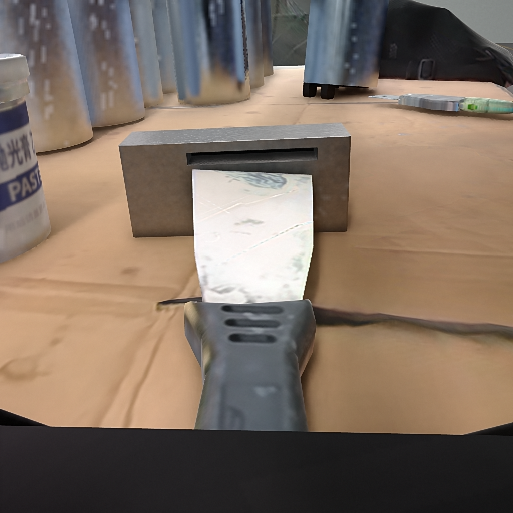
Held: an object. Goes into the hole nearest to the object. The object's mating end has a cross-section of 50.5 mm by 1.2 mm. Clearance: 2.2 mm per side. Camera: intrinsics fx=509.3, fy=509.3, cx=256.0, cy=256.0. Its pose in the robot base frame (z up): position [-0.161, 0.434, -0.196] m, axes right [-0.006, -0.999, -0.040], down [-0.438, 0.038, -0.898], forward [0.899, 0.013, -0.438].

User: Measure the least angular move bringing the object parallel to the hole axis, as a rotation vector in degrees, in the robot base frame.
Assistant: [0, 6, 0]
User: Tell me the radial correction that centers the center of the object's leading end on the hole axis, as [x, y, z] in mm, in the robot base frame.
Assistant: [0.0, -0.3, 6.9]
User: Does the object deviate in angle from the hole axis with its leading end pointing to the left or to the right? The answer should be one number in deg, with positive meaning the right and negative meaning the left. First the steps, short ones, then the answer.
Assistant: Leading end at (252, 173)
50 mm back along its center line: (251, 231)
If it were straight, that would be at (251, 216)
The difference has a component of 0.2 px to the left
At about 2.96 px/mm, that's 0.2 / 2.96 = 0.1 mm
Its rear end leans asin(0.1 / 50) = 0° that way
Answer: 0
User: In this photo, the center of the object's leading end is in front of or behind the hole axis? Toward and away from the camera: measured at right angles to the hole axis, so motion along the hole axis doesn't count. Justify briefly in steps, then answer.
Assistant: Leading end at (252, 173), hole at (252, 156)
Gap along the axis ≈ 0.9 mm
Pushed straight in, it lands at (252, 172)
Its miss has a component of 16.0 px away from the viewer
Scale that way ≈ 2.32 px/mm
Offset = 16.0 / 2.32 = 6.9 mm
Answer: Behind
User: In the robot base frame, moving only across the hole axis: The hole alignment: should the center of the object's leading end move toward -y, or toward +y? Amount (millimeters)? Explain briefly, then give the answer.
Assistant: Move to the right ≈ -0.1 mm, along [0.00, -1.00, -0.05]
Move away from the viewer ≈ -6.9 mm, along [0.00, 0.05, -1.00]
y: -0.1 × -1.0 + -6.9 × 0.05 = -0.2 mm
Answer: 0.2 mm -y
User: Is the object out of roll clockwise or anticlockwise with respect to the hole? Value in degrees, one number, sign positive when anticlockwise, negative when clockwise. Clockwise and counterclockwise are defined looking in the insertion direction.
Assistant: -5
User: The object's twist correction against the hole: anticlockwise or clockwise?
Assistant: The twist correction is anticlockwise.
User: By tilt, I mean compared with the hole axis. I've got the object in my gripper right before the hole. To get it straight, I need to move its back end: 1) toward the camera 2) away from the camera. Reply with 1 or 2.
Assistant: 1
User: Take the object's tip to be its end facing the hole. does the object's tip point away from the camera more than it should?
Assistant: no
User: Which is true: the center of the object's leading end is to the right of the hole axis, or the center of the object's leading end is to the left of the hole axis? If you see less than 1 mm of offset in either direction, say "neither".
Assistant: neither
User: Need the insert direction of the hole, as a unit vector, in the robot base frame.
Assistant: [1.00, 0.00, 0.00]
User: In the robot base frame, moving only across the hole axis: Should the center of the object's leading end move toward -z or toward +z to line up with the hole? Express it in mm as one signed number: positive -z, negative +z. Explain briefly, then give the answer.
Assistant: Move to the right ≈ -0.1 mm, along [0.00, -1.00, -0.05]
Move away from the viewer ≈ -6.9 mm, along [0.00, 0.05, -1.00]
z: -0.1 × -0.05 + -6.9 × -1.0 = 6.9 mm
Answer: -6.9
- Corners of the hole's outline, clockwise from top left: (186, 152), (317, 147), (317, 160), (187, 165)
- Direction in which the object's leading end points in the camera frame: [0.00, -0.54, 0.84]
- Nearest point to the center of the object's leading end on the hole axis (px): (252, 157)
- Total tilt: 6°
